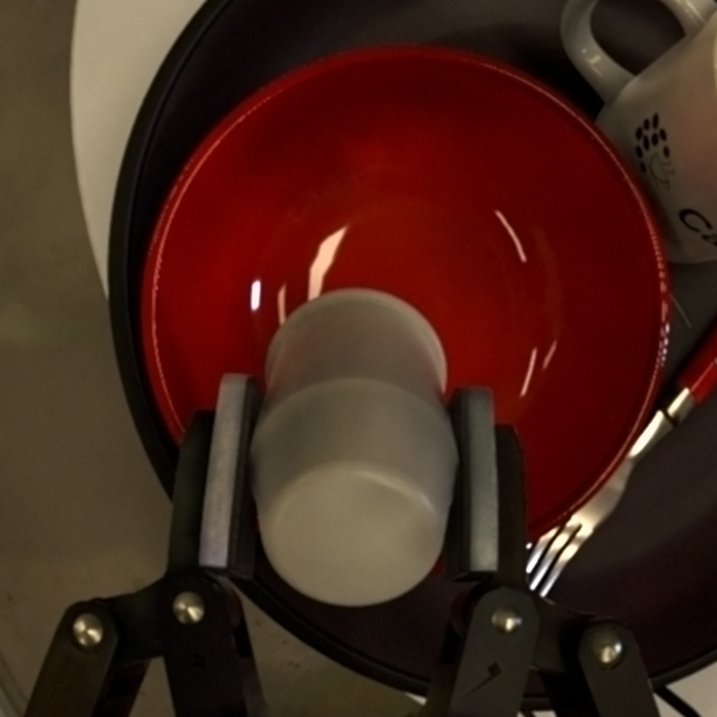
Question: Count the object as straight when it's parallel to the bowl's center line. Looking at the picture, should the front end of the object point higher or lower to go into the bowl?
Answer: lower
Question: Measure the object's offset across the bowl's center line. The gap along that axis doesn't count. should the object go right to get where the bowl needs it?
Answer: yes
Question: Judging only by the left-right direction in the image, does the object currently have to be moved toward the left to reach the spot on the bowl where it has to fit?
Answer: No
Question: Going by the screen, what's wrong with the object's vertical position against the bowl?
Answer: It's low
